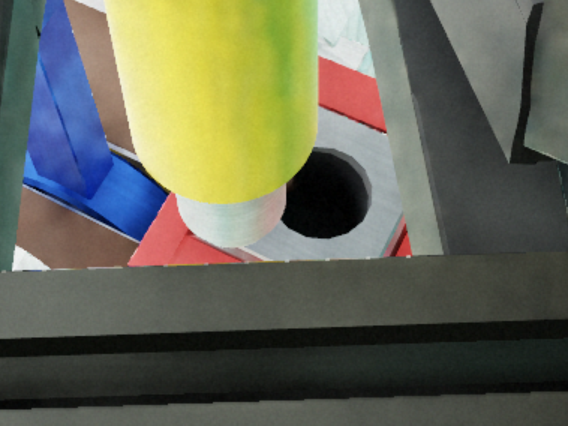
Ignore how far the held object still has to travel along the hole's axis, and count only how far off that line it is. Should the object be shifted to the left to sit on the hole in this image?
No

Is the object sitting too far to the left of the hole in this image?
Yes

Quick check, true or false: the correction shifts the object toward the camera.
False

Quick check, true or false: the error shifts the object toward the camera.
True

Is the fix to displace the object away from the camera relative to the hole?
Yes

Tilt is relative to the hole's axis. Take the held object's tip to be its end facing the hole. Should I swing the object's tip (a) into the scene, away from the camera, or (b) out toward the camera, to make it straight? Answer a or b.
a

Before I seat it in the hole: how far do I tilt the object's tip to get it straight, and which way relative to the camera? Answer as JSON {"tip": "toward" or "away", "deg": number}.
{"tip": "away", "deg": 3}
